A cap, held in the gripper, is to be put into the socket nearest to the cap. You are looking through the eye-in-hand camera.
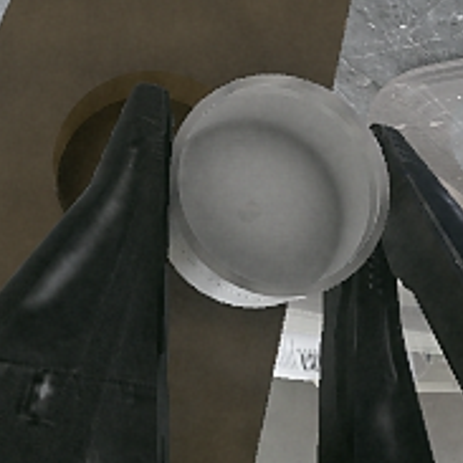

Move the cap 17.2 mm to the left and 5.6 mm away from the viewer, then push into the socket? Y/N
No. Swing the cap's tail end 3° to the left, pivoting on its leading end. Then make that move, and guide it straight in.

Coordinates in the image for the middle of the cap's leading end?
[249, 212]

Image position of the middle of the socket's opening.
[155, 165]

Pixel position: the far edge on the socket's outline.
[194, 79]

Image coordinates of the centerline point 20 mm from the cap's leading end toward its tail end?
[282, 182]

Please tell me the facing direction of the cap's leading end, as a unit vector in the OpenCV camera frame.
[-0.31, 0.33, 0.89]

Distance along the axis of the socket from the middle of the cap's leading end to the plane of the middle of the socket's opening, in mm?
14.4 mm

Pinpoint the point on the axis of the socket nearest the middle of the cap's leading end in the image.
[161, 137]

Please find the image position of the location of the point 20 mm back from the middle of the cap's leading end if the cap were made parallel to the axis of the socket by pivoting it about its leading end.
[276, 174]

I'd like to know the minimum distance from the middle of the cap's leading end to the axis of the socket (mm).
18.1 mm
